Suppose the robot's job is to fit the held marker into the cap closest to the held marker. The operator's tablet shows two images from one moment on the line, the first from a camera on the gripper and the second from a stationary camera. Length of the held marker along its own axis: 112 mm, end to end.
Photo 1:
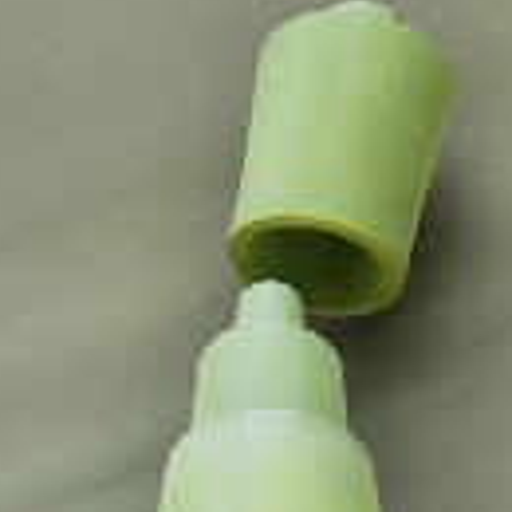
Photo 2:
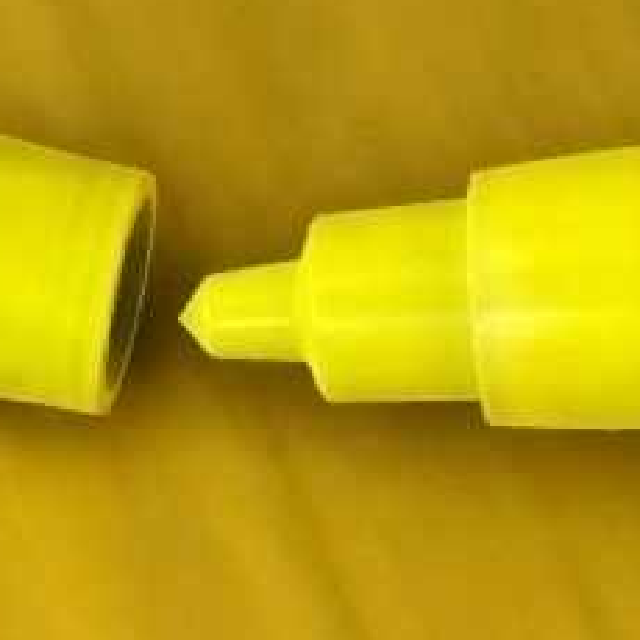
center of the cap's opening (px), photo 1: (313, 268)
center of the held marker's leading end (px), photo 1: (270, 283)
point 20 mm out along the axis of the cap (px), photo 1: (267, 476)
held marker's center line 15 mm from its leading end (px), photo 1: (269, 427)
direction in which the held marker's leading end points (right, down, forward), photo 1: [0.05, -0.64, 0.76]
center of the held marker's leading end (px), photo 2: (178, 318)
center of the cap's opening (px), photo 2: (128, 294)
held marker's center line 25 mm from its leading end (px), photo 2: (575, 291)
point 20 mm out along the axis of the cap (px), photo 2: (438, 355)
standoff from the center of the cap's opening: 4 mm
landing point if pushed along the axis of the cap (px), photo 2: (118, 306)
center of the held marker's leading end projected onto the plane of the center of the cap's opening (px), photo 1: (279, 246)
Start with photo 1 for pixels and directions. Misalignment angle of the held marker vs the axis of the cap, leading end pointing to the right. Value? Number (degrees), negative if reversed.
-10
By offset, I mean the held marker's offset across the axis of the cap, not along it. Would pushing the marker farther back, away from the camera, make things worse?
No
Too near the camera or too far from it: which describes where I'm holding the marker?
Too near the camera.
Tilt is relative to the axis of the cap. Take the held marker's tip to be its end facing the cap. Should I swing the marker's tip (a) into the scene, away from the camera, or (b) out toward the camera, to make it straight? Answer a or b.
b
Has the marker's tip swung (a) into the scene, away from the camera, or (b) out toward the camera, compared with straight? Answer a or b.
a
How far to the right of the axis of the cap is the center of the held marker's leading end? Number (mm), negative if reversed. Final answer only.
-3
